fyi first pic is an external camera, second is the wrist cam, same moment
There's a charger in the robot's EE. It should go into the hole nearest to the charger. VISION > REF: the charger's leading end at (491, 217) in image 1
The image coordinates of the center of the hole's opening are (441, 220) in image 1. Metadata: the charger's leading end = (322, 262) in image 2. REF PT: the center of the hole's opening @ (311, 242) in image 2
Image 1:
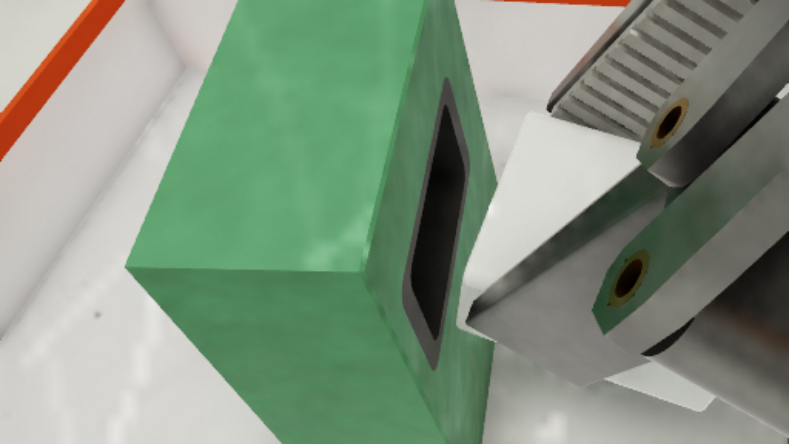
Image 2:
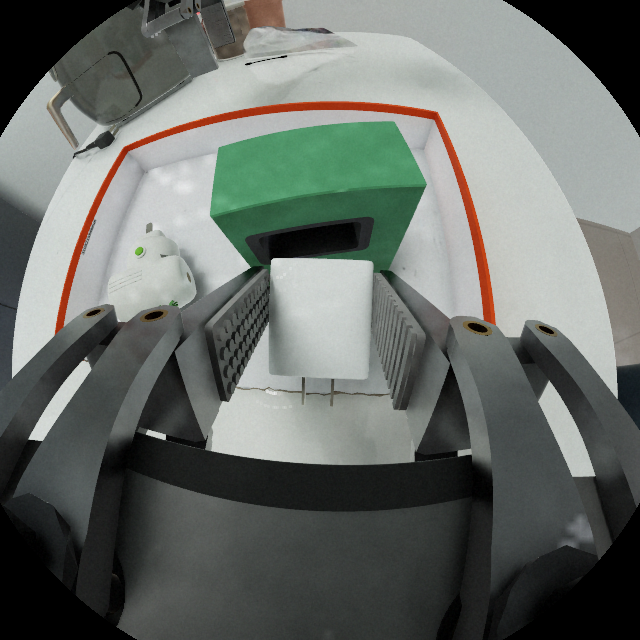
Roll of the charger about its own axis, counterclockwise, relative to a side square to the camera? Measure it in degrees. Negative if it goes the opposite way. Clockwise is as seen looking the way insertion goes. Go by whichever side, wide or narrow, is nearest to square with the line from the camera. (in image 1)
-34
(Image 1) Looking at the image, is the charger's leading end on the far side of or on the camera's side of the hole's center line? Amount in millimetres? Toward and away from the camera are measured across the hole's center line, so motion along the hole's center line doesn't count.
far side, 5.0 mm
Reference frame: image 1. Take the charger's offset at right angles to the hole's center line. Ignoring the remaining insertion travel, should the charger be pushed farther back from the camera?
No.
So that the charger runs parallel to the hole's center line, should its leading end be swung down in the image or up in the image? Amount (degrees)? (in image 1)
down, 17 deg
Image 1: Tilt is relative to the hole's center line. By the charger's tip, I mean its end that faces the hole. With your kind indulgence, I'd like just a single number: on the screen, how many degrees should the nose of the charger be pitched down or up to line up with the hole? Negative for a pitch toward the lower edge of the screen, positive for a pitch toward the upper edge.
-17°
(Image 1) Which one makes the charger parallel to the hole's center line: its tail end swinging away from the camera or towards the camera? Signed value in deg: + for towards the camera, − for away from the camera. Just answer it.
6
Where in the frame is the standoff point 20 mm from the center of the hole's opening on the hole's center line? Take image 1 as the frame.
(546, 220)
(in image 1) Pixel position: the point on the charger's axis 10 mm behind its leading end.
(541, 233)
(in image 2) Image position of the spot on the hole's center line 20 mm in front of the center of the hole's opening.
(317, 285)
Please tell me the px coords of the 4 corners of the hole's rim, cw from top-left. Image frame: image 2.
(256, 238), (362, 221), (358, 248), (270, 261)
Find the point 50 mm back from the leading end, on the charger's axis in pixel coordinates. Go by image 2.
(318, 377)
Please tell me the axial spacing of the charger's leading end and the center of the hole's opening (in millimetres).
8.7 mm
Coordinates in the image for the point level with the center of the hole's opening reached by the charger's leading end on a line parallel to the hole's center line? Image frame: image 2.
(320, 245)
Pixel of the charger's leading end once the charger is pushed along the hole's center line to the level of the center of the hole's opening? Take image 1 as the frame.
(447, 217)
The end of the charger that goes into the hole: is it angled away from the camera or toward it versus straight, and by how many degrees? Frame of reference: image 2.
Toward the camera, 15°
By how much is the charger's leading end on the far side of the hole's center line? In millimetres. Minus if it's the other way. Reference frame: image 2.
3.7
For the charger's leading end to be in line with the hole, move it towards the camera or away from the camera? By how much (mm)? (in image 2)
towards, 3.7 mm
